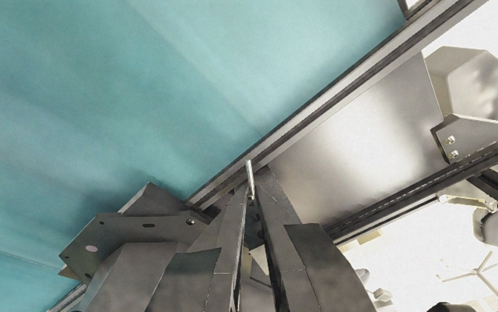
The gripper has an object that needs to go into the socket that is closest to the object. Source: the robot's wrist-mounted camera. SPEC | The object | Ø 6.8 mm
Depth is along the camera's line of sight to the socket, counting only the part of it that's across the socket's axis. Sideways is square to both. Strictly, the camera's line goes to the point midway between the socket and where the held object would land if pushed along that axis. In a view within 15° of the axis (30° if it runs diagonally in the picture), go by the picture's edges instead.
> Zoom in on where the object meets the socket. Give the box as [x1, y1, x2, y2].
[200, 130, 300, 230]
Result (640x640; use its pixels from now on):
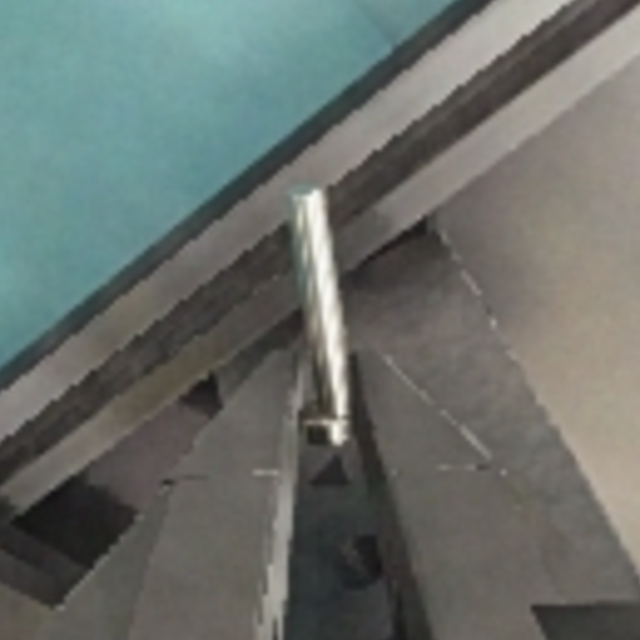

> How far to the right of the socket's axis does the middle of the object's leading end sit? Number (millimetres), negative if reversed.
4.3

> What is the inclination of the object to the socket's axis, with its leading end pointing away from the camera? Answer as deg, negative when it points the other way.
-15

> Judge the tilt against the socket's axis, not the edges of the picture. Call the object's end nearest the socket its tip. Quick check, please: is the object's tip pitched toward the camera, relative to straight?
Yes

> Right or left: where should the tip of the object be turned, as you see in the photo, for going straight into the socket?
right

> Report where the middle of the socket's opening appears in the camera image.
[360, 562]

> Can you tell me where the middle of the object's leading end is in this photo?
[329, 432]

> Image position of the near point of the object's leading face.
[340, 445]

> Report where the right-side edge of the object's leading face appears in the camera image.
[358, 425]

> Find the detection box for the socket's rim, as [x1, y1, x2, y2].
[332, 536, 389, 589]

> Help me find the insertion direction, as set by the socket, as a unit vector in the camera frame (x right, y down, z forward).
[0.37, 0.76, 0.54]

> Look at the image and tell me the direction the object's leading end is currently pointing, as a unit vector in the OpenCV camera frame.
[0.14, 0.96, 0.25]

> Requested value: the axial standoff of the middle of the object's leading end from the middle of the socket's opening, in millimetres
21.8 mm

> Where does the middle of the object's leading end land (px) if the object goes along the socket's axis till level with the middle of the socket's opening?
[394, 548]

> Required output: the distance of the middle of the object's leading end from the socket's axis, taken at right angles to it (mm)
4.4 mm
